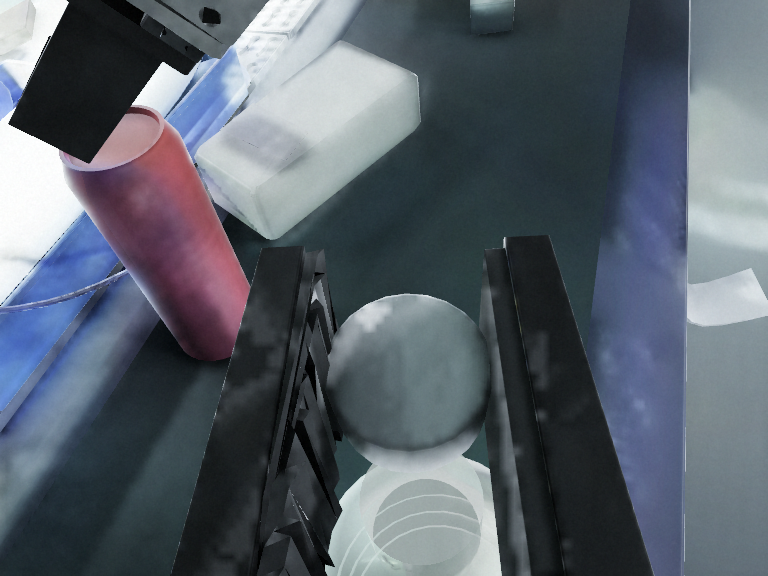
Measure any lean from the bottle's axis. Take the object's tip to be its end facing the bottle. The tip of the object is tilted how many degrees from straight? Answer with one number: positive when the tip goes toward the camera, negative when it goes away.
-7°
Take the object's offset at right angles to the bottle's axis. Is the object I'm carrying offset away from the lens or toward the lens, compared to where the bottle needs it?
It's offset away from the lens.
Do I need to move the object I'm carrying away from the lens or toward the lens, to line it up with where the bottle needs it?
I need to move it toward the lens.
